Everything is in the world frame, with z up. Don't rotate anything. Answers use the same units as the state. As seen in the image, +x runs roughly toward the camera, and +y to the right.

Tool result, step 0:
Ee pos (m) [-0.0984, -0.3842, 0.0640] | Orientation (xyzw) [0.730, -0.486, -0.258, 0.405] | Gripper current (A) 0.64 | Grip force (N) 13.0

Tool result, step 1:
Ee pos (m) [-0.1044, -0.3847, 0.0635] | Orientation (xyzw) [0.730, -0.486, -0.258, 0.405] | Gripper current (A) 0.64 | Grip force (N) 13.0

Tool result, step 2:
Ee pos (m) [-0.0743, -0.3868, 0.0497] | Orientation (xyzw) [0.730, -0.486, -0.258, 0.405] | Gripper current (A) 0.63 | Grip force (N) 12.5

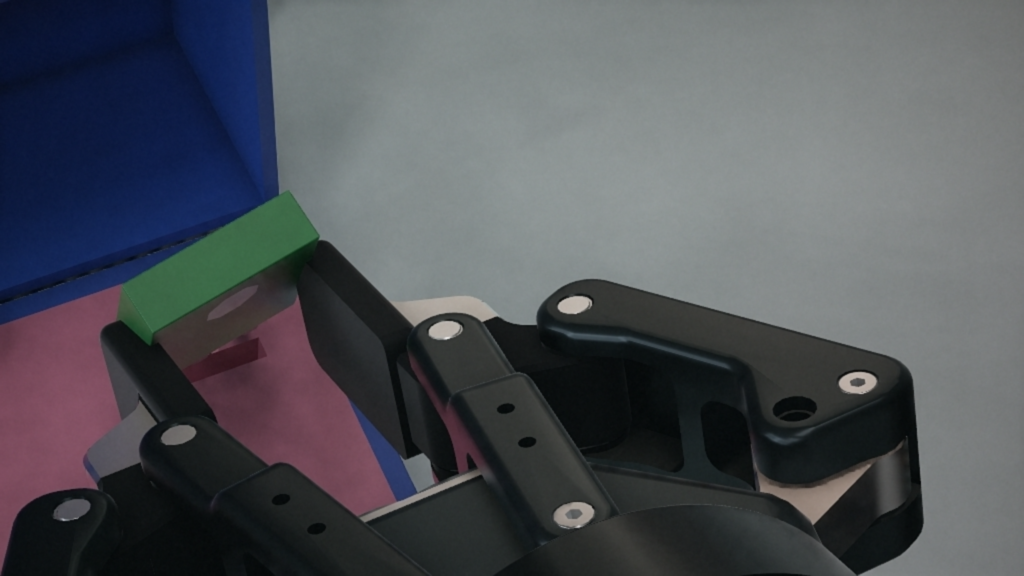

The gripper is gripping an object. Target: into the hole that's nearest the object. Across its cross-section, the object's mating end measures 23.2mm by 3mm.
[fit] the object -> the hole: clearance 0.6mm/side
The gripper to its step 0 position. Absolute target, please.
[-0.0984, -0.3842, 0.0640]
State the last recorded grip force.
12.5 N
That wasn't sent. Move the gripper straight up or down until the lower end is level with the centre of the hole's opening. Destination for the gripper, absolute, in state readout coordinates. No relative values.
[-0.0743, -0.3868, 0.0492]
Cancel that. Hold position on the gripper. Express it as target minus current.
[0.0000, 0.0000, 0.0000]
